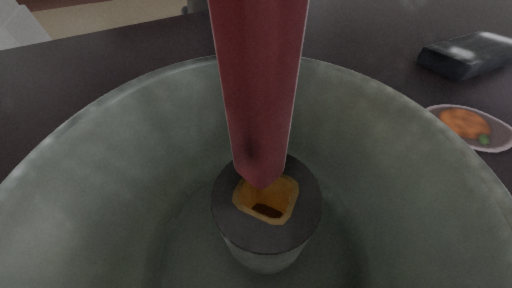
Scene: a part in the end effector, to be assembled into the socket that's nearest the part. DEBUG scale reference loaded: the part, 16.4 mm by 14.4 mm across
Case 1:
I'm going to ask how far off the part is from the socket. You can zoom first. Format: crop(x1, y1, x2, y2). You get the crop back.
crop(130, 0, 410, 280)
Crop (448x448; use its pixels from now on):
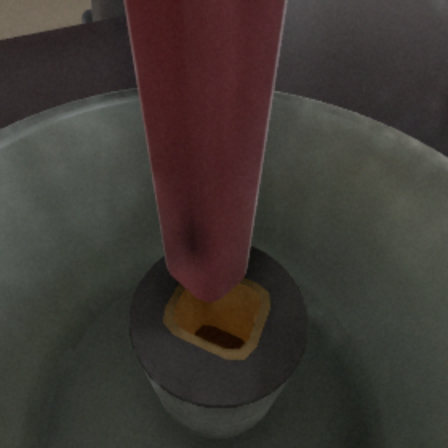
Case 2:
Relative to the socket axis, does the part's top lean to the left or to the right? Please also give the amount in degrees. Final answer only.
0°
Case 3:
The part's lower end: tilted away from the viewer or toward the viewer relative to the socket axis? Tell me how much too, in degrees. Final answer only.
Toward, 3°
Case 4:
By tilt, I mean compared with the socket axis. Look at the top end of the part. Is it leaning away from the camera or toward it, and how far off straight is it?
Away from the camera, 3 degrees
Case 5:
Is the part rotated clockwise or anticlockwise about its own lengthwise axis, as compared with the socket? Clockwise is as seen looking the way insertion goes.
Clockwise
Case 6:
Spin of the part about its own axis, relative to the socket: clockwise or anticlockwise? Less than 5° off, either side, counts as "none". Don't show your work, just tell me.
Clockwise
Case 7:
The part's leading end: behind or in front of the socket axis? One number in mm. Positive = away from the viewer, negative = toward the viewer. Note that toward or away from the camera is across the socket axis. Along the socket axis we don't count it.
5.1
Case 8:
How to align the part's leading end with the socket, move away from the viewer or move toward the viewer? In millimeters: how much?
Toward, 5.1 mm
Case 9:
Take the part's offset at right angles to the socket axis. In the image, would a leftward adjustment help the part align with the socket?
No
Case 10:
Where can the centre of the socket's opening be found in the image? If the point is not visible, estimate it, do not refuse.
[217, 307]
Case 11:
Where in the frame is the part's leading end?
[206, 267]
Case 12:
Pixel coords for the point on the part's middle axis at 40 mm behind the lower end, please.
[204, 93]
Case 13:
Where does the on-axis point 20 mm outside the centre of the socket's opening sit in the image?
[218, 260]
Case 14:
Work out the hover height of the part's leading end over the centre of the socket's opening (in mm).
9.9 mm
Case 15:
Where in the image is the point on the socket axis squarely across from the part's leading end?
[218, 286]
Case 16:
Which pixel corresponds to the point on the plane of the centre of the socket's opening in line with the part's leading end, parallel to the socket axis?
[206, 288]
